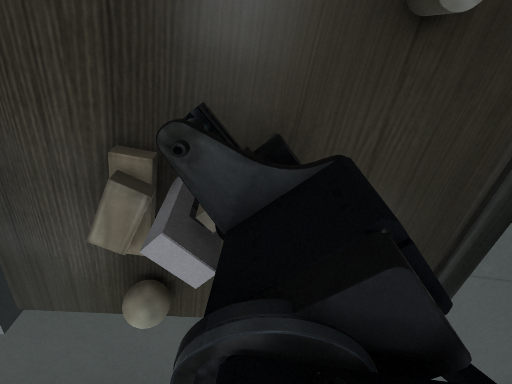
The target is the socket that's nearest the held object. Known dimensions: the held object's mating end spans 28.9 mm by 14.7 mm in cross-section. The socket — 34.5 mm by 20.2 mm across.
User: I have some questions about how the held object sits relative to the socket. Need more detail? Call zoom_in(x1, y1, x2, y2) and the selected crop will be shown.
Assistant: zoom_in(120, 150, 240, 270)
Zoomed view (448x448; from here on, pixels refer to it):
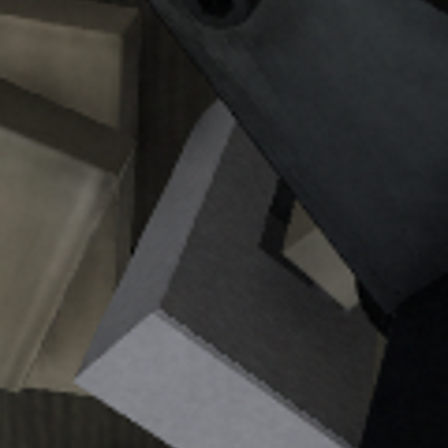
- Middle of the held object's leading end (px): [325, 228]
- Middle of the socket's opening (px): [317, 225]
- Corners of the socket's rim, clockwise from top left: [288, 144], [365, 208], [348, 318], [257, 247]
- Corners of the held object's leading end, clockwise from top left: [306, 153], [364, 207], [346, 312], [280, 254]
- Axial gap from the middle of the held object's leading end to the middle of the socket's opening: 8.9 mm
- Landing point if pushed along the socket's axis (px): [289, 259]
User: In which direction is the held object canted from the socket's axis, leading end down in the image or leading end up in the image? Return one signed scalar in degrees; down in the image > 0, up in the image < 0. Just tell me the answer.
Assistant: -4
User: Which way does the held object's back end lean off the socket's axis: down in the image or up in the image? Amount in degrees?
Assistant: Down, 4°
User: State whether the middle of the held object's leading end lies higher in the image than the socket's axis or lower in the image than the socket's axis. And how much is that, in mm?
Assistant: Lower, 1.4 mm
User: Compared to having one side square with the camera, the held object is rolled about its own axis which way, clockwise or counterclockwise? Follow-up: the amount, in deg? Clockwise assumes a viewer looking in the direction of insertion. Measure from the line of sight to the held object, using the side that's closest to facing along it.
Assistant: Counterclockwise, 24°
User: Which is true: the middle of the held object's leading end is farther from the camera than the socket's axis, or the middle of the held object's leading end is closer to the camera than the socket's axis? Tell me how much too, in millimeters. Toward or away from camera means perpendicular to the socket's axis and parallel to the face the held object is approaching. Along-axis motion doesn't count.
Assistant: Closer, 14.7 mm
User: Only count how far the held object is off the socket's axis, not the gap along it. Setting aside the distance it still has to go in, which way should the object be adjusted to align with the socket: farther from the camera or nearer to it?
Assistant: Farther
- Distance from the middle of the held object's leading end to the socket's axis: 14.8 mm
